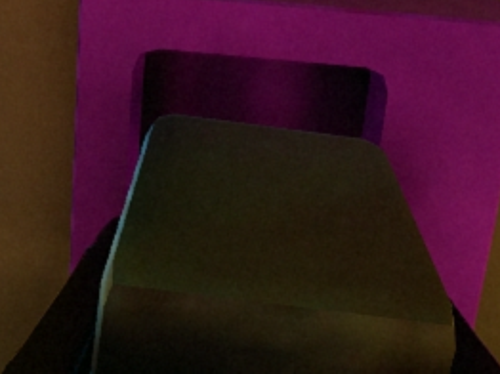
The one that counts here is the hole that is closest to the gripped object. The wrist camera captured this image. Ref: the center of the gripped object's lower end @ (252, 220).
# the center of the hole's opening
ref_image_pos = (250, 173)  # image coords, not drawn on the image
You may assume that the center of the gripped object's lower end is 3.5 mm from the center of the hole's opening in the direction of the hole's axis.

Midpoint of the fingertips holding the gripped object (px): (249, 241)
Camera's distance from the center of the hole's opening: 10.5 cm
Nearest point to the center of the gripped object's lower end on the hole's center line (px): (250, 187)
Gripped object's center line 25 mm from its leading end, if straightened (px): (253, 365)
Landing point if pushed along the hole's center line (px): (252, 206)
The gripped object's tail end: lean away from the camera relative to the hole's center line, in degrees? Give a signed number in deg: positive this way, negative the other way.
-0.4
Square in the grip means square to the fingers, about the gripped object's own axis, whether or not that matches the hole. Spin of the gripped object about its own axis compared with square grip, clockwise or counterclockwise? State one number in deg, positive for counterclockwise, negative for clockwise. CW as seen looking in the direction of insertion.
-9.3
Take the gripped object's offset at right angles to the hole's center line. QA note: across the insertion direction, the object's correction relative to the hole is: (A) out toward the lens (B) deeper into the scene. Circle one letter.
A
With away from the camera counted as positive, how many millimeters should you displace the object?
-6.6 mm
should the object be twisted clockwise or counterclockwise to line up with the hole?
counterclockwise
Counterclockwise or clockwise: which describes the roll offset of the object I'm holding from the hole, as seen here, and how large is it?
Clockwise, 3.1°.
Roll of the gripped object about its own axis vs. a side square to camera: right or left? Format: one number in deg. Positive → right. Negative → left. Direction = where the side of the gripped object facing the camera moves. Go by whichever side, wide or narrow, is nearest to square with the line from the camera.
9.9
